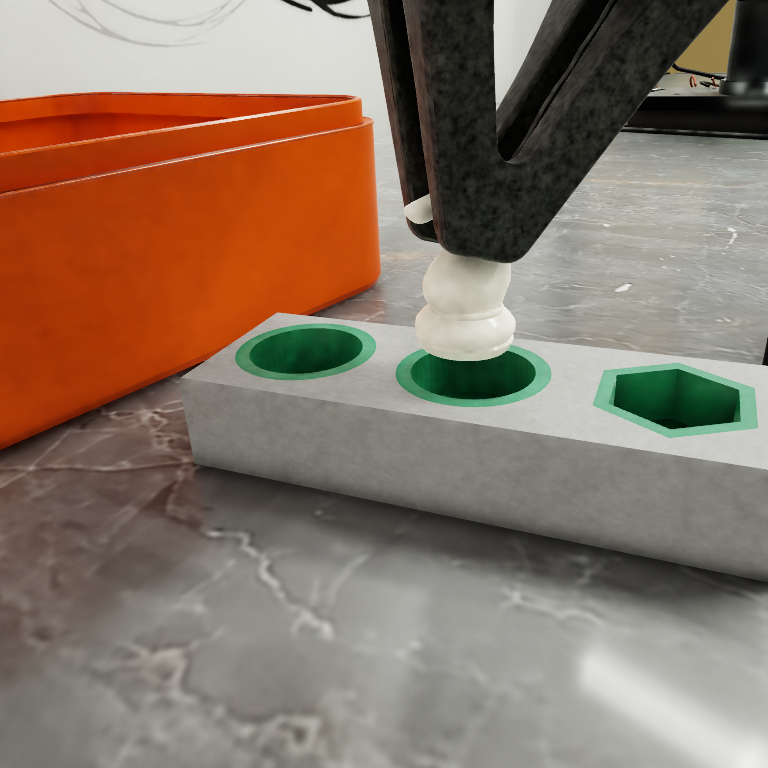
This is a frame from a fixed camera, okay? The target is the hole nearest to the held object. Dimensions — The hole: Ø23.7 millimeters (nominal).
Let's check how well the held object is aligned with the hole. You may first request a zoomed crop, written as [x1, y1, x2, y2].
[320, 200, 580, 460]
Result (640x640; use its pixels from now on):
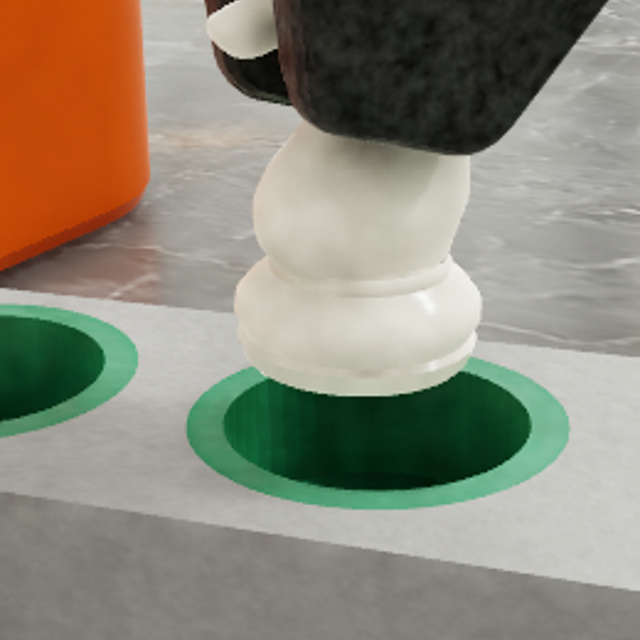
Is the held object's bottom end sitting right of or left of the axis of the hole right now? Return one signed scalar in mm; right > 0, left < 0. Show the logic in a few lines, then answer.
Bottom at [355, 353], hole at [375, 420]
Gap along the axis ≈ 5.6 mm
Pushed straight in, it lands at [354, 420]
Its miss has a component of 20.5 px left
Scale that way ≈ 12.98 px/mm
Offset = 20.5 / 12.98 = 1.6 mm
So: -1.6
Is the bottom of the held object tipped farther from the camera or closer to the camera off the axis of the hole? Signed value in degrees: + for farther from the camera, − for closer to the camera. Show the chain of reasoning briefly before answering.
If it were straight, the held object would be seen about 67° from end-on
It's seen about 68° from end-on
Its upper end leans 68 - 67 = 1° farther from the camera, so its bottom points closer to the camera
So: -1
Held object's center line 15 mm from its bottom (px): [362, 162]
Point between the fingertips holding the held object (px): [350, 84]
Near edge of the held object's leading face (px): [354, 400]
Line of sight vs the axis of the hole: 65°
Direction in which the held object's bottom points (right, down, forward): [0.01, 0.90, 0.43]
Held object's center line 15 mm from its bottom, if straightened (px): [355, 163]
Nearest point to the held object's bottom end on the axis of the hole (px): [375, 353]
